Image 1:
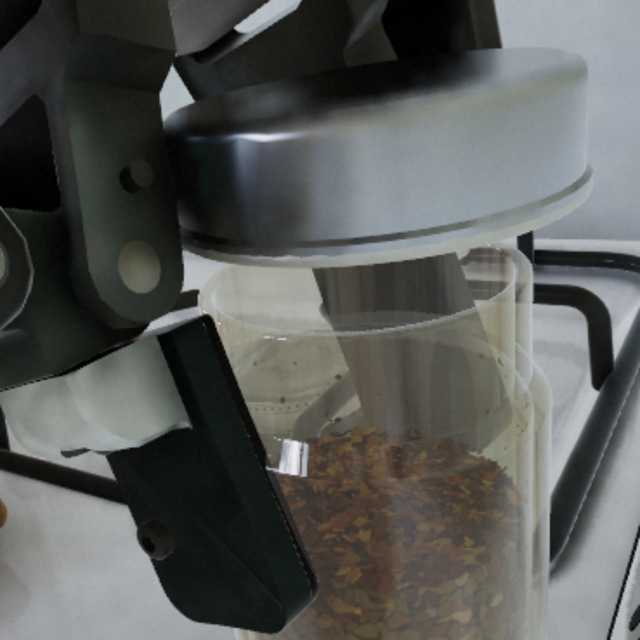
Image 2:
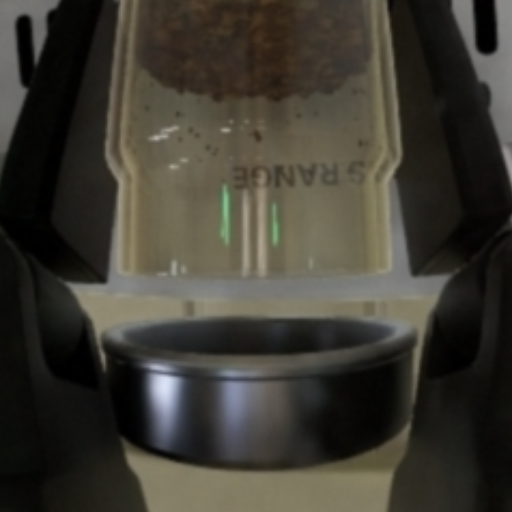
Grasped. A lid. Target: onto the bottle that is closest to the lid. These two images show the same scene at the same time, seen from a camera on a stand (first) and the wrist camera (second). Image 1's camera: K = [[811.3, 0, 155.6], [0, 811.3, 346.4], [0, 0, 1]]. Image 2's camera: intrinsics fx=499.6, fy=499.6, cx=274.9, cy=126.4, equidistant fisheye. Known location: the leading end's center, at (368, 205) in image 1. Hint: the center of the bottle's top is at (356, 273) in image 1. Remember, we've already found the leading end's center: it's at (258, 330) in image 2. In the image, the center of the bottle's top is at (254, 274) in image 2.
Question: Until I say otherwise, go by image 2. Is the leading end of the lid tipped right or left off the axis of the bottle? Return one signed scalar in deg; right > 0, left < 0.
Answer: 0
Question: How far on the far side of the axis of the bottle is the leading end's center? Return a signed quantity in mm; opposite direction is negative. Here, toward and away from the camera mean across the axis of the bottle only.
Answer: +2
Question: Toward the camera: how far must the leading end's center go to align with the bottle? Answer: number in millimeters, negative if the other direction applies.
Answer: +2
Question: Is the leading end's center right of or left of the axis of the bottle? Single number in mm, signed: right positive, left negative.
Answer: +1
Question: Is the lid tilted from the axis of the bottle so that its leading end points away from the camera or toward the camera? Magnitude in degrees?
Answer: Away, 1 degree
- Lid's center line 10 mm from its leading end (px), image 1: (361, 117)
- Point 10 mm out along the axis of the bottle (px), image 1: (349, 192)
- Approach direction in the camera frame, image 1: [0.17, 0.91, 0.38]
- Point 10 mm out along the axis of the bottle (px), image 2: (255, 342)
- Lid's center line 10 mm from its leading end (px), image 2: (260, 394)
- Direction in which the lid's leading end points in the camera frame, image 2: [-0.02, -0.96, 0.27]
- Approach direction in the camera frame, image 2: [-0.02, -0.97, 0.26]
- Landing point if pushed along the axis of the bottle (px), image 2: (258, 274)
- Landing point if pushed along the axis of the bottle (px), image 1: (372, 274)
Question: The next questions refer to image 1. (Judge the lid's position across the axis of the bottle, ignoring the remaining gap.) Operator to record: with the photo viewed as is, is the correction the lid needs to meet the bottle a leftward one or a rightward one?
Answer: Leftward
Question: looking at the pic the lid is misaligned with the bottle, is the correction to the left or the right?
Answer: to the left
